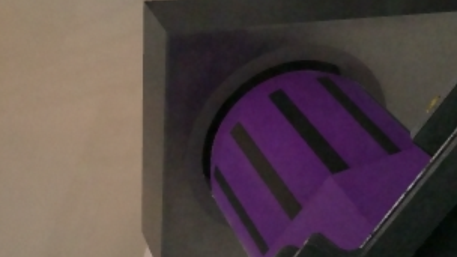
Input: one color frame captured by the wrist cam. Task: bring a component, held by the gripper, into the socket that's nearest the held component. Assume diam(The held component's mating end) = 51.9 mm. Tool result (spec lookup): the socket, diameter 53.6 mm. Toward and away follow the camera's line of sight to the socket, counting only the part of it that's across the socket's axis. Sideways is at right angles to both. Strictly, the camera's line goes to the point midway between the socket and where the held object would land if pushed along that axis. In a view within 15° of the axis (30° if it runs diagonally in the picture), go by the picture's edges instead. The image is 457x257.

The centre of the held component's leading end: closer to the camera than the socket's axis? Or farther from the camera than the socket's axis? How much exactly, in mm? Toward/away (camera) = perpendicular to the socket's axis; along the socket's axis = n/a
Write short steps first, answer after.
Leading end at [287, 143], socket at [290, 145]
Gap along the axis ≈ 3.9 mm
Pushed straight in, it lands at [282, 136]
Its miss has a component of 12.0 px closer to the camera
Scale that way ≈ 2.73 px/mm
Offset = 12.0 / 2.73 = 4.4 mm
=> 4.4 mm closer
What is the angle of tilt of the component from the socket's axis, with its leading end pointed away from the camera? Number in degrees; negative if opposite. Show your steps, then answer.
Leading end at [287, 143]
30 mm back along its center line: [336, 204]
If it were straight, that would be at [333, 200]
The difference has a component of 5.5 px farther from the camera
At about 2.88 px/mm, that's 5.5 / 2.88 = 1.9 mm
Its rear end leans asin(1.9 / 30) = 4° that way, so its leading end points closer to the camera
=> -4
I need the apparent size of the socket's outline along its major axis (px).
186
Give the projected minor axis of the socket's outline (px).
145
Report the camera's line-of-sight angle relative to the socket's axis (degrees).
38
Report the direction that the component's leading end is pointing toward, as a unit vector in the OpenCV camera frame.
[-0.35, -0.54, 0.77]
